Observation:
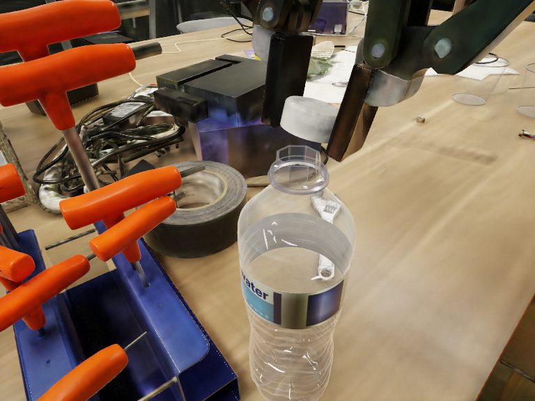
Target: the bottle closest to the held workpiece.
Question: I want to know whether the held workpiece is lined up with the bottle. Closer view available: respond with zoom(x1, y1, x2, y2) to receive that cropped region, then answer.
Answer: zoom(270, 70, 380, 180)
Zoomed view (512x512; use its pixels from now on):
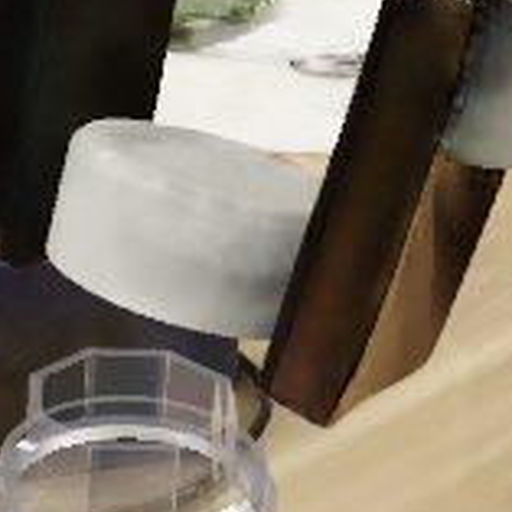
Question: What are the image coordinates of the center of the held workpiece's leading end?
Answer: [184, 281]
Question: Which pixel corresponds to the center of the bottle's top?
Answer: [132, 396]
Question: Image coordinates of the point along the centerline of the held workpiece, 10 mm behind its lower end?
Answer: [217, 177]
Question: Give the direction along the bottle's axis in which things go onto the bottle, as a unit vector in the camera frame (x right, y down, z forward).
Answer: [0.00, 0.80, 0.60]
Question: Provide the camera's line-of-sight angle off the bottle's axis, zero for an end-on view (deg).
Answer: 61°
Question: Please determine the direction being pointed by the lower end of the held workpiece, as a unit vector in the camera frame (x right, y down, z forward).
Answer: [-0.24, 0.85, 0.48]
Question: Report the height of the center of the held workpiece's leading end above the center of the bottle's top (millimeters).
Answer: 14 mm
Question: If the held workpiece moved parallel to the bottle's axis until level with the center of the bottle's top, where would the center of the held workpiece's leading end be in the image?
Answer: [173, 412]
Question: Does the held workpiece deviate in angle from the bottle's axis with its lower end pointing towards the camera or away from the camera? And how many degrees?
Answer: Towards, 9°
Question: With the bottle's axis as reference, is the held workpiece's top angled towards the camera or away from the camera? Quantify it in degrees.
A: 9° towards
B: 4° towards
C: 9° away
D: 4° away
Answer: C
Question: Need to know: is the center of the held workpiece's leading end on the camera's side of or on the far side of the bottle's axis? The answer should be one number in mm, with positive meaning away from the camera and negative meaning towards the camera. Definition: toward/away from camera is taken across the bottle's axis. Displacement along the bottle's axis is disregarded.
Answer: -3
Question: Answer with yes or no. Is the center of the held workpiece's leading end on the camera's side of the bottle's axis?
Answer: Yes
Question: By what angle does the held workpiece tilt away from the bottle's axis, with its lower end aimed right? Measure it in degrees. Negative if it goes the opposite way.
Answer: -13
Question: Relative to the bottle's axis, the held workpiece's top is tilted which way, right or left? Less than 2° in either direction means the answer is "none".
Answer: Right
